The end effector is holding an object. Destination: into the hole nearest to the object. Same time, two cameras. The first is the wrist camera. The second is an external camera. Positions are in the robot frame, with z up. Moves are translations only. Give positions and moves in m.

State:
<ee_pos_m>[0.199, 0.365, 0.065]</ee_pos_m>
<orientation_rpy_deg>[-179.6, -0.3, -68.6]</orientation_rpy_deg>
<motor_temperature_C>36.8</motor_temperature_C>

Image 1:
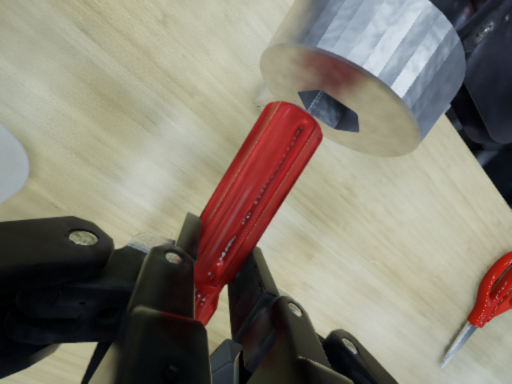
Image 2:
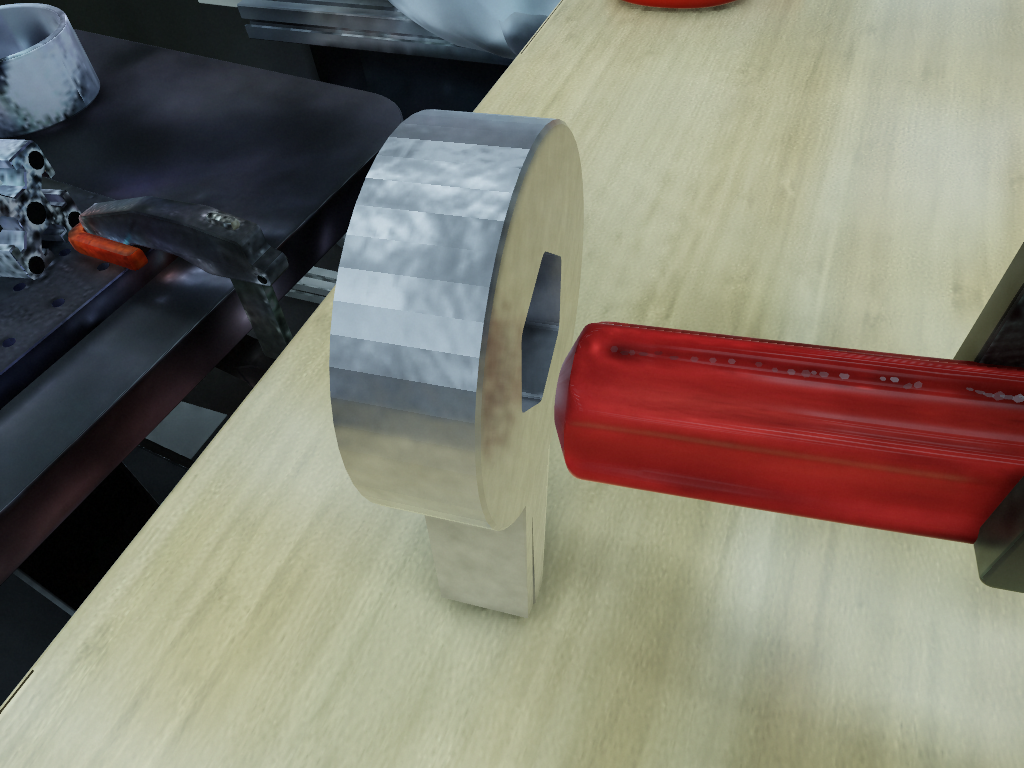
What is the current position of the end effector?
[0.199, 0.365, 0.065]
